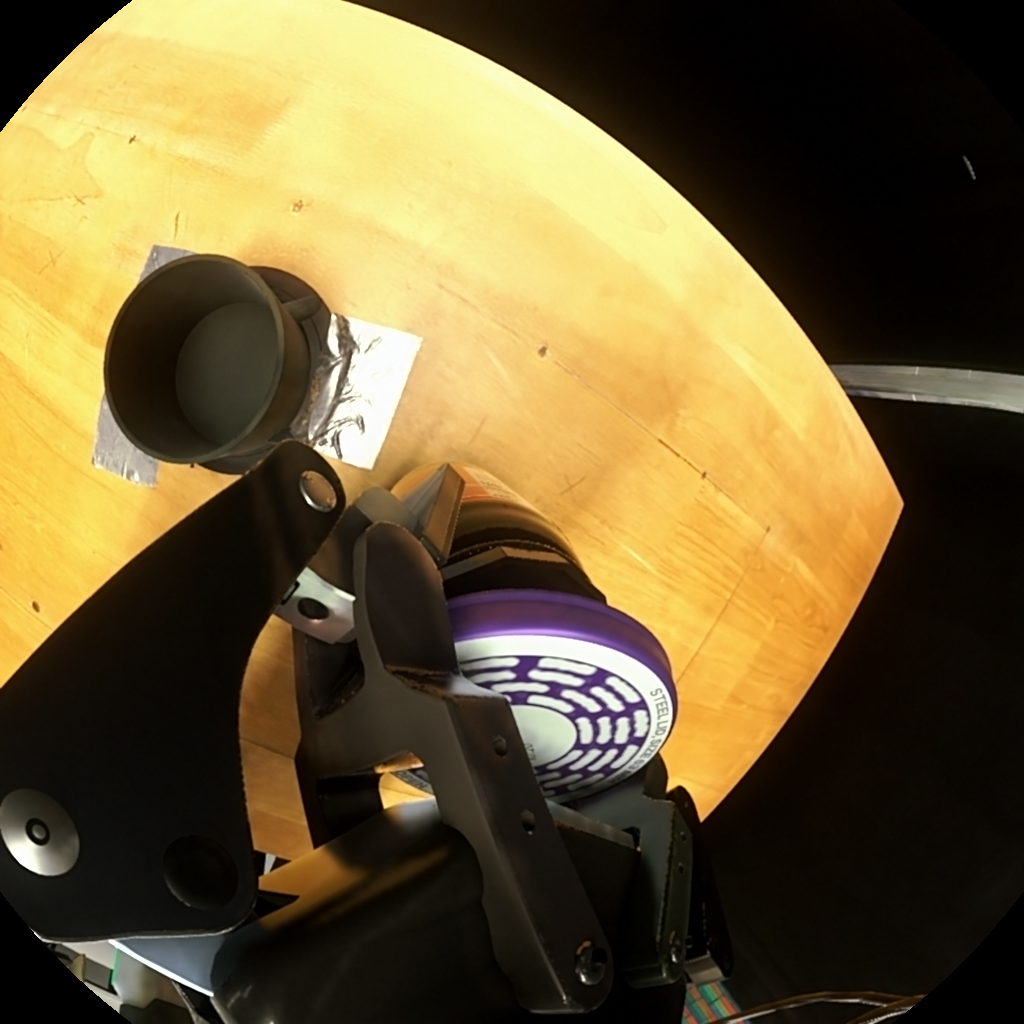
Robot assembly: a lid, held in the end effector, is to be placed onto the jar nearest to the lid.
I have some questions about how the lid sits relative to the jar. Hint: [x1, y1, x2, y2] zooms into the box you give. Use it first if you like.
[210, 400, 770, 960]
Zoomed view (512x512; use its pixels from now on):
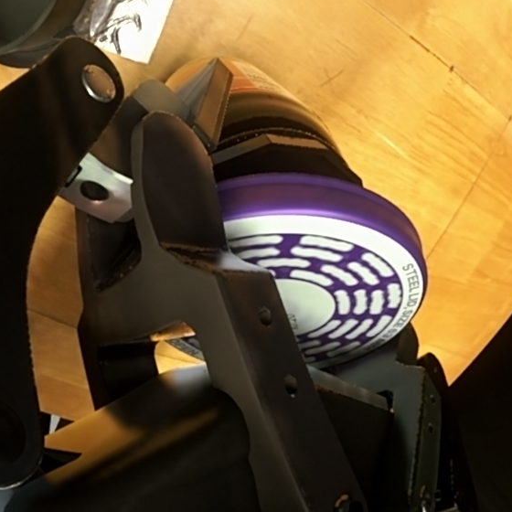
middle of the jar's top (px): [275, 241]
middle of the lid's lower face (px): [279, 284]
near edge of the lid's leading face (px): [220, 178]
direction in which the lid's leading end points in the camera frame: [-0.02, -0.46, 0.89]
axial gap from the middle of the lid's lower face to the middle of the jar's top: 22.6 mm
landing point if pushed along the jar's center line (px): [256, 233]
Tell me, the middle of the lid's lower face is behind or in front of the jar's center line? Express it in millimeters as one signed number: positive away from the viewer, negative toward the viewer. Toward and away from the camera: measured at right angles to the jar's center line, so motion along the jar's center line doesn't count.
-5.2
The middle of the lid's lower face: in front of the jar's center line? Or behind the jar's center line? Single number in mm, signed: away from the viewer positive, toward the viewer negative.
-5.2
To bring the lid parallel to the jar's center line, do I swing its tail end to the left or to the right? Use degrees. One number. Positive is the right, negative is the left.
17.8
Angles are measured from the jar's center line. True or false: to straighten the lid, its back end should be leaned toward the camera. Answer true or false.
true
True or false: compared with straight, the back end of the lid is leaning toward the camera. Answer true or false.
false
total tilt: 19.1 deg
